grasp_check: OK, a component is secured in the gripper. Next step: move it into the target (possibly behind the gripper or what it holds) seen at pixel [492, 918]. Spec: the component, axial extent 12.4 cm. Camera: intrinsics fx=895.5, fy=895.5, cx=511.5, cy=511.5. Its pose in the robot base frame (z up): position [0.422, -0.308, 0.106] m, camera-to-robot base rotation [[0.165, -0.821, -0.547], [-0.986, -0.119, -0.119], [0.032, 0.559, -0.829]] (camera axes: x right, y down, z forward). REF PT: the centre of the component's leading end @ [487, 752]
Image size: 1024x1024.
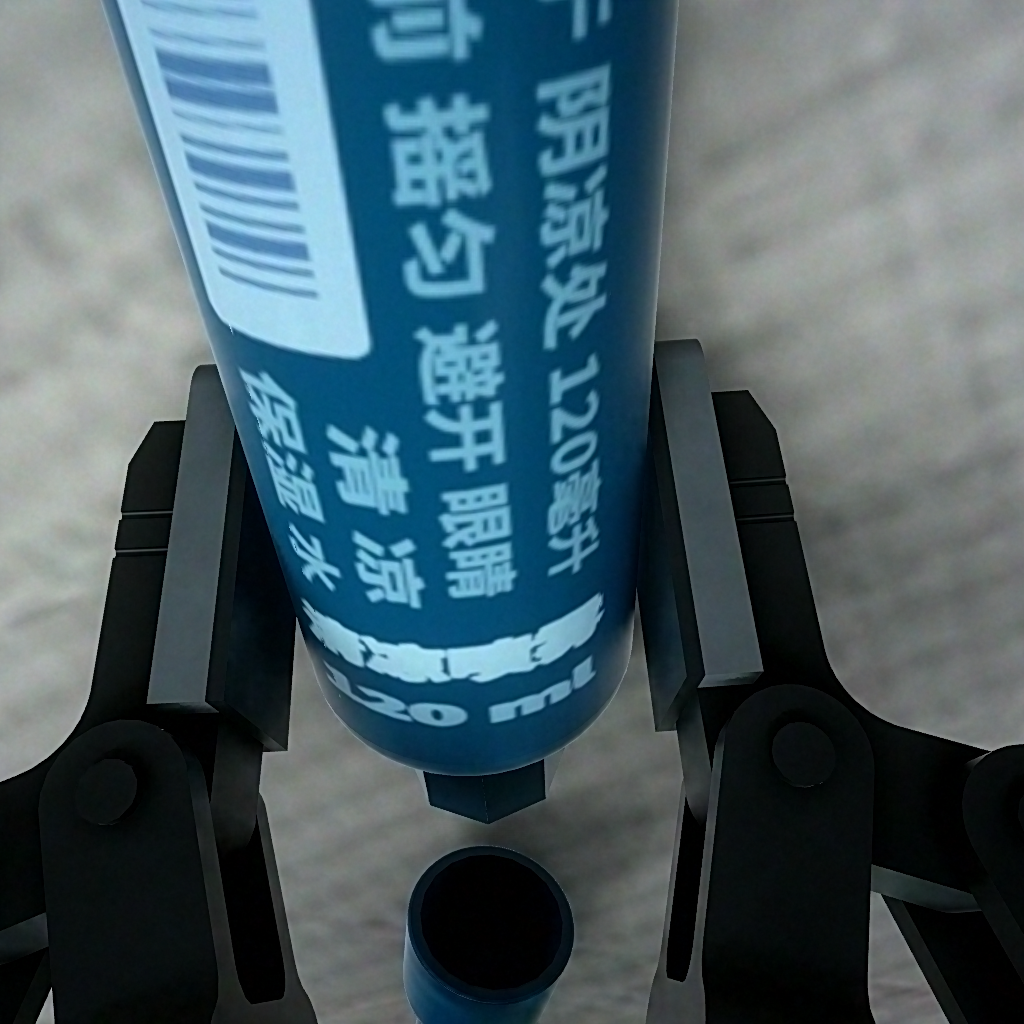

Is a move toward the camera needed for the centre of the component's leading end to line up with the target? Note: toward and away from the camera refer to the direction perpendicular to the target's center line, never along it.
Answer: Yes
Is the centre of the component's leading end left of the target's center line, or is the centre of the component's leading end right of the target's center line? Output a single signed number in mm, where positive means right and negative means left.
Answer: -6.9
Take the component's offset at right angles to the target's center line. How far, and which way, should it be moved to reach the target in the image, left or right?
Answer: 6.9 mm right
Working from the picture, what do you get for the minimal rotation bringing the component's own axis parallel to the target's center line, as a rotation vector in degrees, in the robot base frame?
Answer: [0, 9, -12]
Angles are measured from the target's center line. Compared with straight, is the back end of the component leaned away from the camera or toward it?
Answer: Toward the camera
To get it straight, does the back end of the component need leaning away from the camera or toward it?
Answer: Away from the camera
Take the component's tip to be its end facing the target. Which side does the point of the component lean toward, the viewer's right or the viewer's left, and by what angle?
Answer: The viewer's right, 10°
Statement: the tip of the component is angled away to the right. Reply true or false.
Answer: true
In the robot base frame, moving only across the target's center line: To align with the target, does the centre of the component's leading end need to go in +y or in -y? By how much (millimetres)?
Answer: -y, 6.5 mm
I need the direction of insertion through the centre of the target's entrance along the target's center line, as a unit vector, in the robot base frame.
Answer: [-1.00, 0.00, 0.00]
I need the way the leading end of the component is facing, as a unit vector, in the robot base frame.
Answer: [-0.97, -0.21, -0.15]
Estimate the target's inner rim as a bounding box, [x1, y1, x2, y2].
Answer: [422, 854, 561, 988]
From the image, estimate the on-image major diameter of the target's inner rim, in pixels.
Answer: 145 px
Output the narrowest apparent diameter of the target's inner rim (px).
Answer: 130 px
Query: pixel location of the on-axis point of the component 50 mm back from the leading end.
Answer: [456, 492]
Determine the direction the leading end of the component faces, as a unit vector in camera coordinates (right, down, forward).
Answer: [0.05, 0.73, 0.68]
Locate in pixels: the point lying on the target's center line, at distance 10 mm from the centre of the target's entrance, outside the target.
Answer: [501, 882]
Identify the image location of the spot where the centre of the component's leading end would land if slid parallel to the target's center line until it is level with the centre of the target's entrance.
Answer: [453, 903]
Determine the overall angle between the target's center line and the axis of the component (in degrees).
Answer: 15°
